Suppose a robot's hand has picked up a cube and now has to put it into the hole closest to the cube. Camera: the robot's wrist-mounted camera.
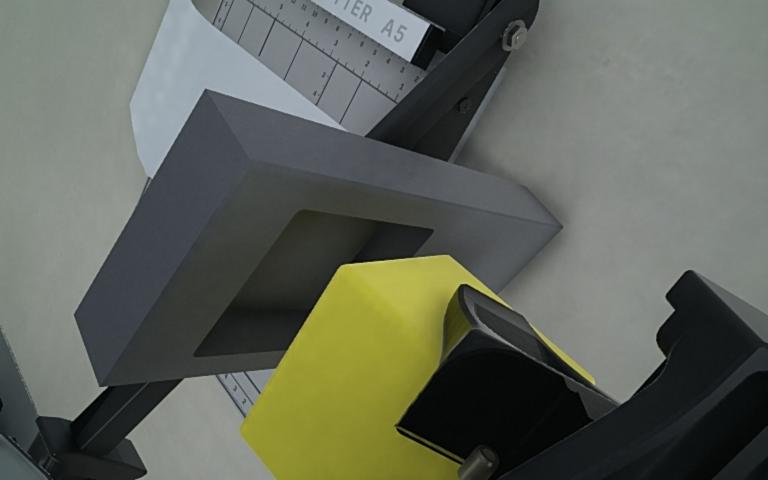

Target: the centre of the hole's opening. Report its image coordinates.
(320, 290)

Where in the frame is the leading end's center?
(349, 334)

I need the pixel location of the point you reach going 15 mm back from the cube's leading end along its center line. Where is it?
(383, 368)

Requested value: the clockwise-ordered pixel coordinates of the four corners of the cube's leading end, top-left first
(339, 261), (447, 252), (356, 384), (233, 431)

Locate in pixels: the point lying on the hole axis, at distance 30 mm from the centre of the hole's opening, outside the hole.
(367, 366)

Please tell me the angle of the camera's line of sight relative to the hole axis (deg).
61.3

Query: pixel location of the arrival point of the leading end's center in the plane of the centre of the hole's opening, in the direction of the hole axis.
(321, 289)

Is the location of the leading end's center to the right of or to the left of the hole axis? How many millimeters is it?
0.4 mm right

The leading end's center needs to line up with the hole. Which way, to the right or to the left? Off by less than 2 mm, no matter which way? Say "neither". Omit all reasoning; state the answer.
neither

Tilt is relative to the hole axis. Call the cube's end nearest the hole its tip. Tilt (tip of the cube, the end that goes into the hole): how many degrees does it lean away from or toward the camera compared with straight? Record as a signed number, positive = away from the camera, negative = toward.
-3.3°

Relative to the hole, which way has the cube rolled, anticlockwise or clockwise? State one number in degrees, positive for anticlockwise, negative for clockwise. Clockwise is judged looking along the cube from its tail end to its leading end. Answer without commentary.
-1.1

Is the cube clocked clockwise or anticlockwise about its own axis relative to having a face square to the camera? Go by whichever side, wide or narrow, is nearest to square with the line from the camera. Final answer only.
anticlockwise

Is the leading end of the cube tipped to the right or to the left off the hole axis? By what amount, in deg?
12.2° left

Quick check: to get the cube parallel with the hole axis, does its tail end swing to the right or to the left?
left
